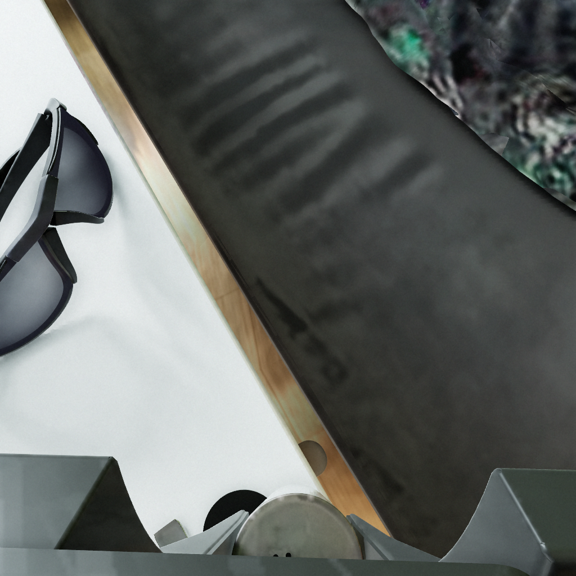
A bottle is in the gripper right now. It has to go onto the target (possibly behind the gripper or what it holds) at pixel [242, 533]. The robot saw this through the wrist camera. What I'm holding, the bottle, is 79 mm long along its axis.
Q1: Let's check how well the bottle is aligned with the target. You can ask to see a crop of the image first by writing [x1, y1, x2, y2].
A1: [180, 296, 460, 576]
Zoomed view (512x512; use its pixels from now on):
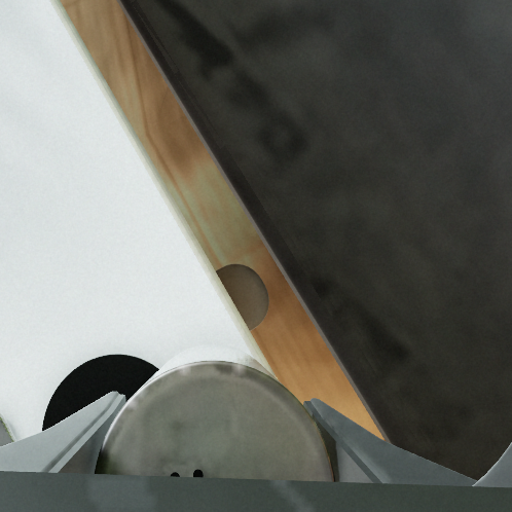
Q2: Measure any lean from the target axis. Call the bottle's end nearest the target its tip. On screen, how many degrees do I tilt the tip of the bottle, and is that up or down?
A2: 4.3°, up
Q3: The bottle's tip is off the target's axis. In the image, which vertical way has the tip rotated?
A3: Down
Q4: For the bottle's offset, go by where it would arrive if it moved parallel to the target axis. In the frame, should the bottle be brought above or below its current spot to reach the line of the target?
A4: Below
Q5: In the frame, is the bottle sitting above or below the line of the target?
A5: Above
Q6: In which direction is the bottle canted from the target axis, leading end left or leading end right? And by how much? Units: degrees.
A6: Left, 0.9 degrees
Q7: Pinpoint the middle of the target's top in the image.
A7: (114, 434)
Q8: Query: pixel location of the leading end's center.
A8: (213, 424)
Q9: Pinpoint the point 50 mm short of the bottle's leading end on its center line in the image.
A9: (213, 460)
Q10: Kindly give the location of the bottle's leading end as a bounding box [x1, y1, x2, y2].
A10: [139, 344, 286, 509]
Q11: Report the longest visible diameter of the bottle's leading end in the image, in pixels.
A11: 165 px
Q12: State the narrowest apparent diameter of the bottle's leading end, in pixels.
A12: 147 px
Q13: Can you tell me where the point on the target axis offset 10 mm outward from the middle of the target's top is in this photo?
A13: (108, 444)
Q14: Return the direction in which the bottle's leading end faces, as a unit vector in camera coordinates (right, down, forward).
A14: [0.02, 0.37, 0.93]
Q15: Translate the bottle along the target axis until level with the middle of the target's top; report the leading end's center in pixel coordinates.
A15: (213, 421)
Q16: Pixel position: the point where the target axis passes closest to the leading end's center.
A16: (113, 437)
